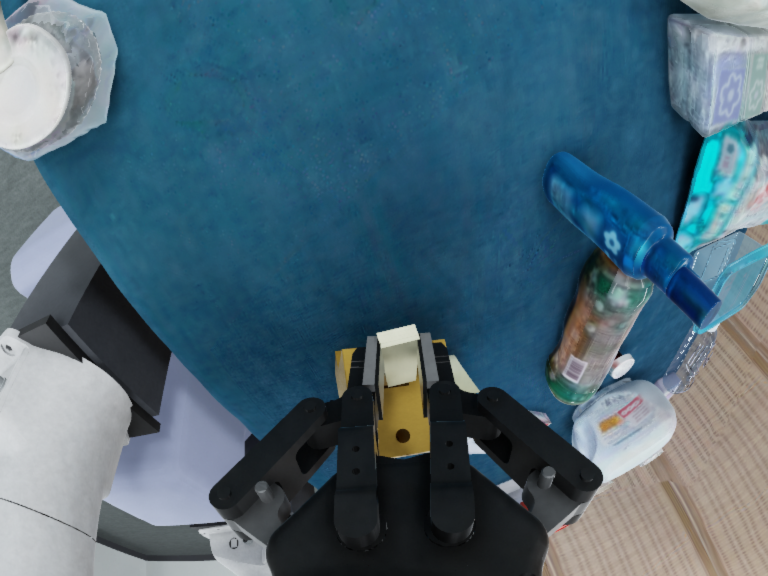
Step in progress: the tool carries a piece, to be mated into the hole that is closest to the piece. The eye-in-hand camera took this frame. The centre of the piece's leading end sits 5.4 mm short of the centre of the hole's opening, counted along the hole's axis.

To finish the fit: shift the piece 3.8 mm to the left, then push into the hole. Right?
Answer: Not yet. Tilt the piece's rear end 13° to the right, pivoting on its leading end. Roll it 4° clockwise, as seen from its rear end. Then make that move, and slide it straight in.
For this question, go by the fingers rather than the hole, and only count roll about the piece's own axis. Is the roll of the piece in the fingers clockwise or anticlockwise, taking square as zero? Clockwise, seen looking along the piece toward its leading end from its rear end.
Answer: anticlockwise
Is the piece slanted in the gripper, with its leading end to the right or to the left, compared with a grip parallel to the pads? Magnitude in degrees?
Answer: left, 1°
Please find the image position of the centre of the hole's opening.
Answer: (393, 380)
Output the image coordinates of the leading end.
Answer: (400, 378)
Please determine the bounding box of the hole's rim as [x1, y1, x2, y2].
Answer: [377, 372, 409, 389]
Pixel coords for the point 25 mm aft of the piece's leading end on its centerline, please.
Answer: (399, 367)
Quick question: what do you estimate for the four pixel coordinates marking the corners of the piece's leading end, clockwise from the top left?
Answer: (385, 376), (412, 369), (415, 380), (388, 387)
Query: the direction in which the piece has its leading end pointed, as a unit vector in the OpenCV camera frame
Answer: [0.06, 0.48, 0.87]
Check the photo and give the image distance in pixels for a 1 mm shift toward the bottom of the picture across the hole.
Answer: 1.4
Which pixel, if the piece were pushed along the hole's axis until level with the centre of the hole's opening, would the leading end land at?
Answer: (398, 380)
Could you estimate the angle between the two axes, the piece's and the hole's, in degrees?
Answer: 13°
